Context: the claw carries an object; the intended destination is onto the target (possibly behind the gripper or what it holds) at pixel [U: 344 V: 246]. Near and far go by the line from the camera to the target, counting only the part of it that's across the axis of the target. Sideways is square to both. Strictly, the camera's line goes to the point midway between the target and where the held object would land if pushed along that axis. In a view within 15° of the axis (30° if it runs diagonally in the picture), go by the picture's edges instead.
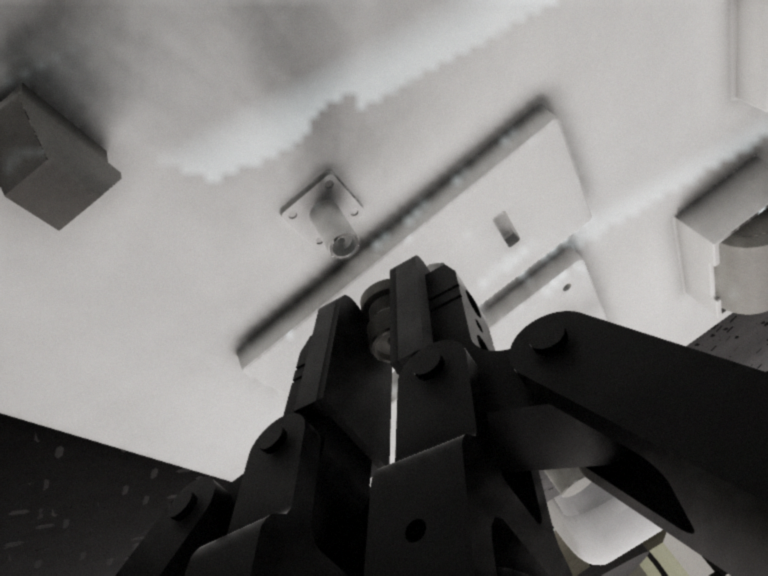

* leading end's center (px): [389, 298]
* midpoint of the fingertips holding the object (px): [391, 326]
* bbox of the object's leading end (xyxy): [360, 276, 419, 318]
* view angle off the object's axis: 47.3 degrees
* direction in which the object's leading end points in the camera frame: [-0.14, -0.71, 0.69]
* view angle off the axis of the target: 42.1 degrees
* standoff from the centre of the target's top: 1.3 cm
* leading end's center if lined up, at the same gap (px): [364, 278]
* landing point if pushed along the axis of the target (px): [369, 266]
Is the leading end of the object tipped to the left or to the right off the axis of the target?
right
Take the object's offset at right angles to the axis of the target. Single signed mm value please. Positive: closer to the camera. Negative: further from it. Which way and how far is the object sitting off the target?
-11
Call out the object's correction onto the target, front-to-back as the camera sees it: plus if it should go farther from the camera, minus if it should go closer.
-11 mm
